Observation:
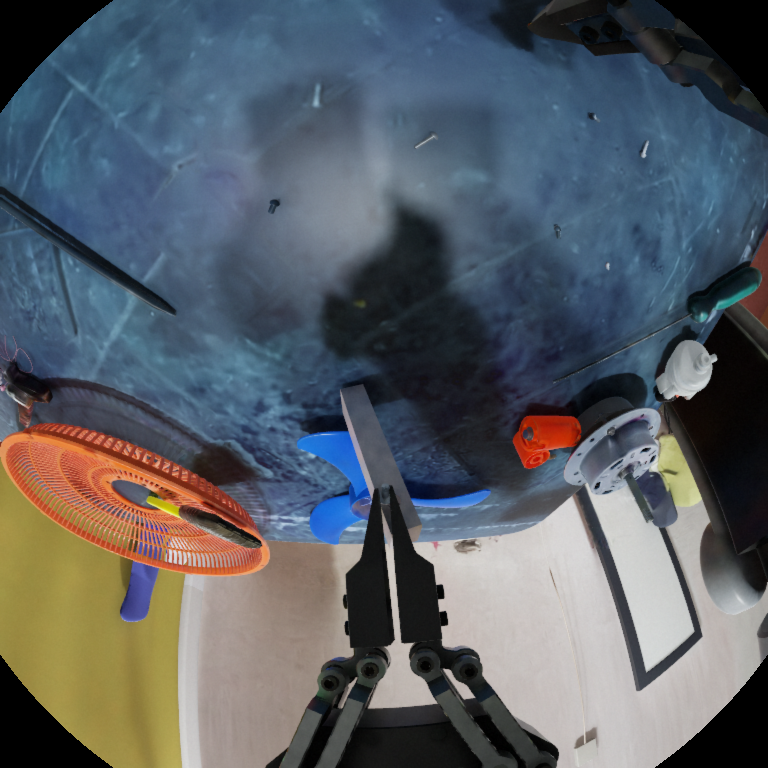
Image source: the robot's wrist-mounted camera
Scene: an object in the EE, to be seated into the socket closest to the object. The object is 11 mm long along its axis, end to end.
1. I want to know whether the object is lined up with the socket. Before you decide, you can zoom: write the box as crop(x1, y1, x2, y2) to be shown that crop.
crop(340, 480, 440, 580)
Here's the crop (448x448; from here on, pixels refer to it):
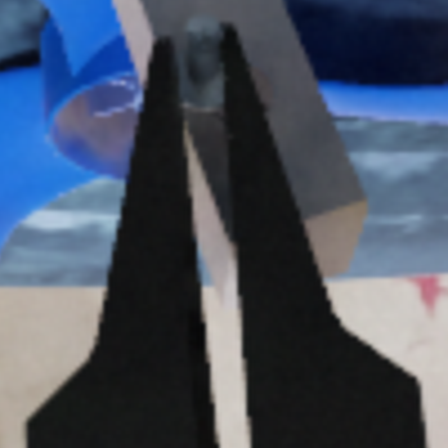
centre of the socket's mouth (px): [241, 93]
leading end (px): [202, 87]
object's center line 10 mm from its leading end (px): [204, 33]
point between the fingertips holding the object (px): [194, 11]
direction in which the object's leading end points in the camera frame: [-0.01, 0.74, 0.67]
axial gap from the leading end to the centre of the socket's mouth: 0.0219 m
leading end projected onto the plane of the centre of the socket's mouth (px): [199, 176]
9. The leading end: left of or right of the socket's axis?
left
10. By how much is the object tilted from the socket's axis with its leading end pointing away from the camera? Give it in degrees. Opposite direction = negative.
-2
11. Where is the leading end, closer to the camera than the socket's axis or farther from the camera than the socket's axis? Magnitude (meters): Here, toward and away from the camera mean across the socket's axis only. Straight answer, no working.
closer, 0.0100 m
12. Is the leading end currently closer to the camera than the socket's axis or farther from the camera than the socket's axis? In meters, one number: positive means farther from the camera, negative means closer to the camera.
-0.0100
